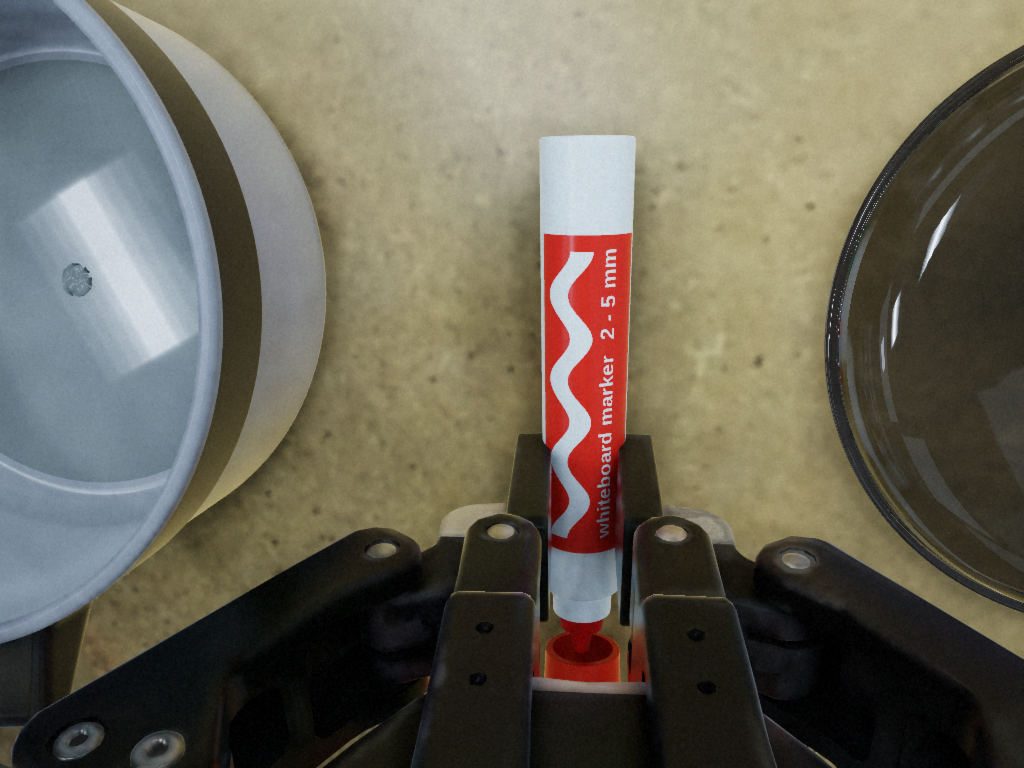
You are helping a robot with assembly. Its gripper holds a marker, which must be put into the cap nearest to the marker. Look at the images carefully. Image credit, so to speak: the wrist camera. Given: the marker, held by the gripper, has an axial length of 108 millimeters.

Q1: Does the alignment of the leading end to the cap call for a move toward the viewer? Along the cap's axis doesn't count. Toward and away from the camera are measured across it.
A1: no
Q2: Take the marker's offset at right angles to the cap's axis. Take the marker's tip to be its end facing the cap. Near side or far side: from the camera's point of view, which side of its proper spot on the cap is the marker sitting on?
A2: Near side
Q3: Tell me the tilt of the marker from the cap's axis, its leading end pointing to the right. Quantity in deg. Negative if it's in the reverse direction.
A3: 0
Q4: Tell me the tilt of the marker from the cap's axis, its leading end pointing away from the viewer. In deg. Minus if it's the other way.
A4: 4
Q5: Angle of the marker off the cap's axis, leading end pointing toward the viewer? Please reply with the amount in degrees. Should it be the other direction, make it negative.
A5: -4
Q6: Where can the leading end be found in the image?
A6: (581, 648)
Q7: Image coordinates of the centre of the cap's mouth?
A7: (582, 647)
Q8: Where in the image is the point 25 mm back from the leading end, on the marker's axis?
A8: (582, 544)
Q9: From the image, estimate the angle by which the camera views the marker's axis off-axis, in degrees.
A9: 58
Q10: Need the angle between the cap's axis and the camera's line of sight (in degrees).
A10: 62
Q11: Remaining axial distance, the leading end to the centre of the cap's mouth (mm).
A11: 0.5 mm
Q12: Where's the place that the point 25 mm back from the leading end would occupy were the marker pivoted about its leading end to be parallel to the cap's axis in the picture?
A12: (582, 540)
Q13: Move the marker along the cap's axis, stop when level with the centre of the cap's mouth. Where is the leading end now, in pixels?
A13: (581, 650)
